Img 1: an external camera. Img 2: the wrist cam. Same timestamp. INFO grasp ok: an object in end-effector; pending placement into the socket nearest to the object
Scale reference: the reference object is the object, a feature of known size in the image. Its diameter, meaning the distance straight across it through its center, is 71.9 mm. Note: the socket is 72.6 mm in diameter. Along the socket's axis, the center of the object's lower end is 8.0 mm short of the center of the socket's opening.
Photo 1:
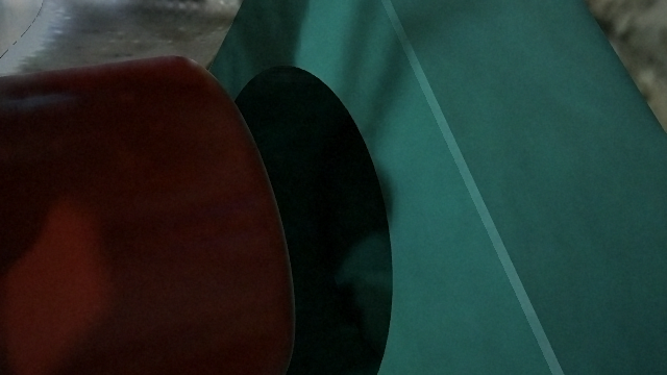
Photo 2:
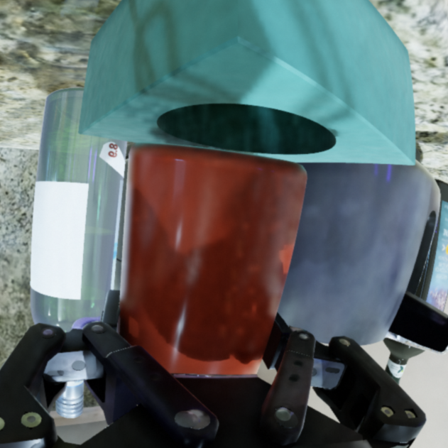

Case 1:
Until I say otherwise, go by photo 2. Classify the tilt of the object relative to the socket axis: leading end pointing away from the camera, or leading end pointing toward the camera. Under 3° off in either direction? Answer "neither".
toward

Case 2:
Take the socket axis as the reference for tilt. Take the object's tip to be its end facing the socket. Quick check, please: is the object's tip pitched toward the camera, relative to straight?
Yes

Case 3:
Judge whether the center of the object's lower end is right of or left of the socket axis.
left

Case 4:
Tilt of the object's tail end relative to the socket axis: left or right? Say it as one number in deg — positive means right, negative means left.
-1.7

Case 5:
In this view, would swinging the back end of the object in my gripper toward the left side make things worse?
Yes

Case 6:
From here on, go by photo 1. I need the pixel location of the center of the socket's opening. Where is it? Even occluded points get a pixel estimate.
(279, 245)

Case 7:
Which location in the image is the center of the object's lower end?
(224, 225)

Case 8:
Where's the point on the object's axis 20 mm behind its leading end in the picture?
(127, 251)

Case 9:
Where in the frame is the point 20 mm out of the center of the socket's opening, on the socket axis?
(186, 257)

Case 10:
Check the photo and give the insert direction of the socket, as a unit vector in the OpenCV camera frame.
[0.83, -0.06, 0.56]

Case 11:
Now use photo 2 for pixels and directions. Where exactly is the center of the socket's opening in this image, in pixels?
(246, 134)

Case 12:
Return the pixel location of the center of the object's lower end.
(219, 150)

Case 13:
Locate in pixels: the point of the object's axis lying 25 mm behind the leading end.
(212, 210)

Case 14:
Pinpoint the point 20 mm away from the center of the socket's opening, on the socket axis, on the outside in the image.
(242, 182)

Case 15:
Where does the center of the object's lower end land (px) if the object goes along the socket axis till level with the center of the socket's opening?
(221, 131)

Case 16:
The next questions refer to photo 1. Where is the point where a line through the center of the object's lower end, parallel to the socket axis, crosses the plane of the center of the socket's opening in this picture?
(258, 222)

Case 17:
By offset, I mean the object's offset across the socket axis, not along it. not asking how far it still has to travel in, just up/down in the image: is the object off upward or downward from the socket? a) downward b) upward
b

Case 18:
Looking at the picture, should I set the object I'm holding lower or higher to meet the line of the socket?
lower
